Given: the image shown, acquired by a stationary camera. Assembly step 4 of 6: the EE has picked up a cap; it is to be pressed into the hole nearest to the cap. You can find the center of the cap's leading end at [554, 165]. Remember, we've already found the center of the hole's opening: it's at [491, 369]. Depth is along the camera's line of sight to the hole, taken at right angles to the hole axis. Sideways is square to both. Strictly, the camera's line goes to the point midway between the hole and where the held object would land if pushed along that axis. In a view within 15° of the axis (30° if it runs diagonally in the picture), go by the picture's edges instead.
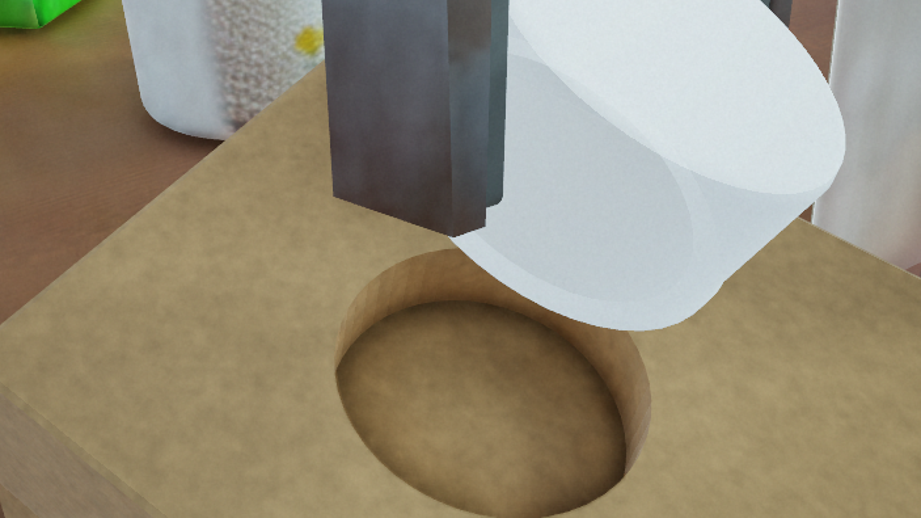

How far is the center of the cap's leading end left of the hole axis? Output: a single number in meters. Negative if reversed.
0.0000

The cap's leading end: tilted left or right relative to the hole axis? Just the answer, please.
left

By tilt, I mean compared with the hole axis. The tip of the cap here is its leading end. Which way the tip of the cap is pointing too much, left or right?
It points too much to the left.
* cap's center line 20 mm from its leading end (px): [670, 30]
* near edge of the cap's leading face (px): [522, 295]
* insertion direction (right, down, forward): [-0.05, 0.71, 0.70]
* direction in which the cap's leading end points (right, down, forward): [-0.38, 0.65, 0.66]
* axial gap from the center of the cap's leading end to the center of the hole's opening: 0.0381 m
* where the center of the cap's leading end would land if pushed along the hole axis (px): [490, 370]
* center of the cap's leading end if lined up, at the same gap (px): [555, 165]
